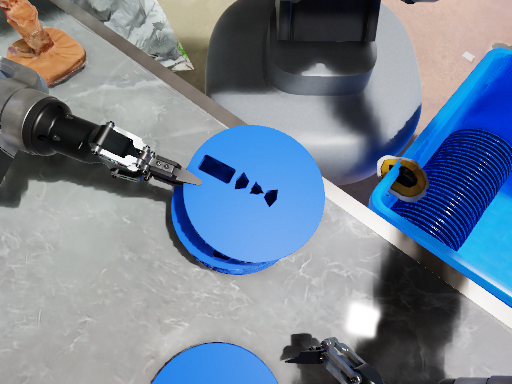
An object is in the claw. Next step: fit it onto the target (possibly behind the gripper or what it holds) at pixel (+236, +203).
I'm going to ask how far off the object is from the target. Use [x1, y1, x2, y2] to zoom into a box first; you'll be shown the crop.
[130, 80, 390, 340]
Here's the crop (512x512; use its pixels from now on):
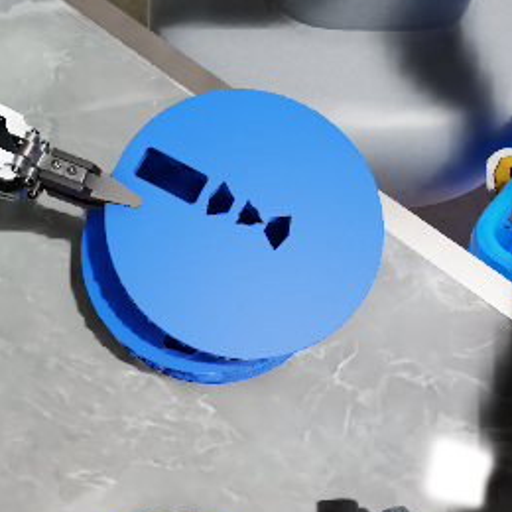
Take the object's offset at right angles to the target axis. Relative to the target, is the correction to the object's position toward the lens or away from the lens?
Toward the lens
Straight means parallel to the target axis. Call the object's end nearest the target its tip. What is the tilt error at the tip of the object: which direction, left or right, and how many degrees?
Left, 8°
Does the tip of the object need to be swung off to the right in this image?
Yes.
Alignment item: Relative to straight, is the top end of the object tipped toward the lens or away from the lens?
The top end is tipped 4° toward the lens.
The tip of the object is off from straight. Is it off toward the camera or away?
away
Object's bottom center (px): (246, 220)
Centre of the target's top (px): (210, 242)
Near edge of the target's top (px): (214, 374)
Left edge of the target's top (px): (80, 248)
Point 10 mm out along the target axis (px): (209, 238)
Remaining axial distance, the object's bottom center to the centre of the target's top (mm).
Hard to tell at this size: about 19 to 64 mm. A closer look would help.
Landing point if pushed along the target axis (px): (245, 237)
